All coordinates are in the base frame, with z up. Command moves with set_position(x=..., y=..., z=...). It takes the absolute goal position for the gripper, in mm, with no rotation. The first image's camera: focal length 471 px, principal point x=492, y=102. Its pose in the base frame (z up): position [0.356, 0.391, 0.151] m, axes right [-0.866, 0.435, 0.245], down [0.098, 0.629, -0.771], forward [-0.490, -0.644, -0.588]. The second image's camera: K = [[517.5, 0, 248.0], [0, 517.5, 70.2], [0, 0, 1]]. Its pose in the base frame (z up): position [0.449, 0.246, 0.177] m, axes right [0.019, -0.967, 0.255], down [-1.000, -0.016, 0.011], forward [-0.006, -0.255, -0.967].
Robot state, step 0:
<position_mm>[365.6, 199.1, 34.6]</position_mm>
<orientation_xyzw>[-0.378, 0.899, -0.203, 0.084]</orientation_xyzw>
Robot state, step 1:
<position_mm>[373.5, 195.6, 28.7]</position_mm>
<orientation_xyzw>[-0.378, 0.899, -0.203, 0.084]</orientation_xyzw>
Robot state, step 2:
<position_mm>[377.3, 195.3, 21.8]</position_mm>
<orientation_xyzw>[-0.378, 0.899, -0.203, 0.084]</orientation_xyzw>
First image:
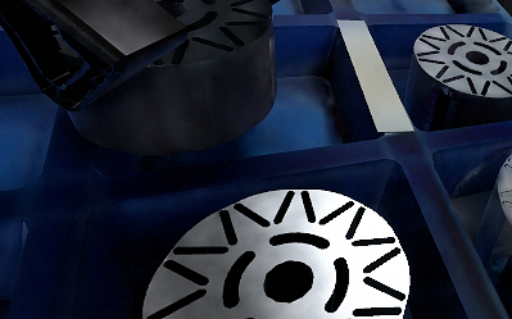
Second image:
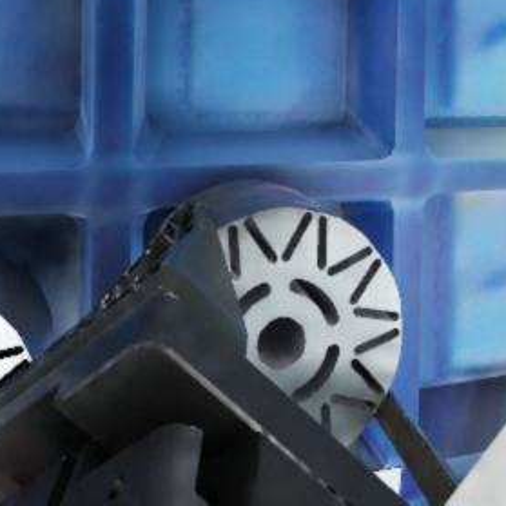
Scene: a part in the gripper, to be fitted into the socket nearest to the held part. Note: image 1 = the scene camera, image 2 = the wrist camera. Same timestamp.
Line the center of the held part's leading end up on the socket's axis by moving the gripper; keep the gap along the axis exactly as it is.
set_position(x=351.7, y=184.5, z=21.8)

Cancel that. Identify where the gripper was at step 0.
[365.6, 199.1, 34.6]

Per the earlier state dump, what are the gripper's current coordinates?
[377.3, 195.3, 21.8]
